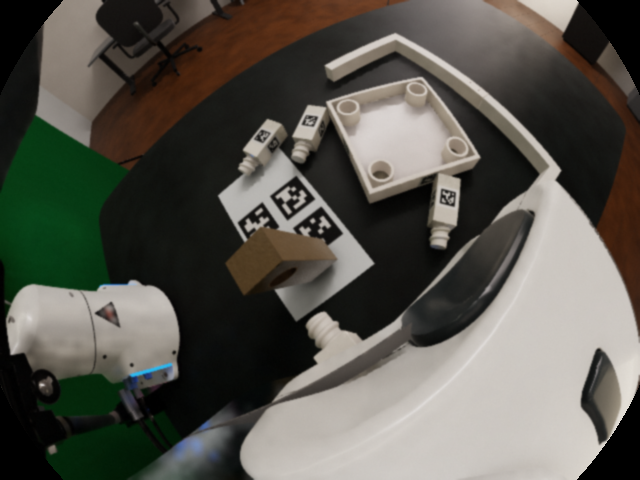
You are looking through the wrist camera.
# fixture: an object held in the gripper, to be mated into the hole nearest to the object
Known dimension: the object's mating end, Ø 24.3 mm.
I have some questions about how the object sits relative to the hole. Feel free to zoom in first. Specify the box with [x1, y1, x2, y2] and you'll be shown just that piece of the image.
[250, 230, 370, 350]
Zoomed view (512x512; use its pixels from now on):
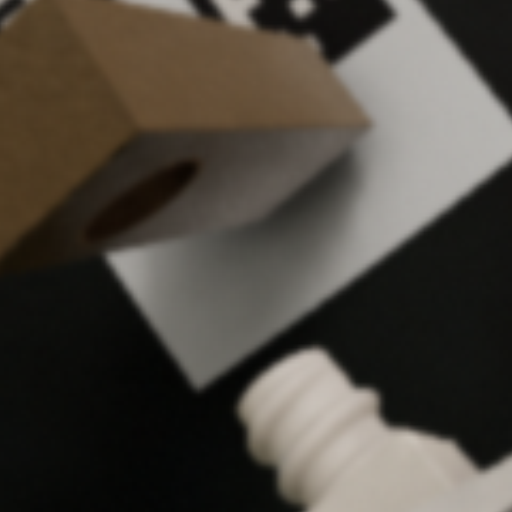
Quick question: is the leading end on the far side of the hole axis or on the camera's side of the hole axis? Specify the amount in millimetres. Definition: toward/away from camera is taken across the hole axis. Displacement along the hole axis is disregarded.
Can't tell exactly from this view: probably between 9.0 mm to the camera's side and 6.0 mm to the far side. I'd look again from closer, or from another side.
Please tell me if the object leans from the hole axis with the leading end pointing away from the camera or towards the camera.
away
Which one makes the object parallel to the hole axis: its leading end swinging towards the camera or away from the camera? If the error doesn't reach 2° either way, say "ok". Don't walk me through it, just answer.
towards
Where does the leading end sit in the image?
(282, 384)
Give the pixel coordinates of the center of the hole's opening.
(141, 202)
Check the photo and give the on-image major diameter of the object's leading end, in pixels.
107
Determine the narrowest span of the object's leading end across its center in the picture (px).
39
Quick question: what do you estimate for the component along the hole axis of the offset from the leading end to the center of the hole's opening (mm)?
44.4
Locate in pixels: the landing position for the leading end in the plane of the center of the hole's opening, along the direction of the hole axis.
(146, 191)
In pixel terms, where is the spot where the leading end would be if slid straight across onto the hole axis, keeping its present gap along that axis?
(273, 391)
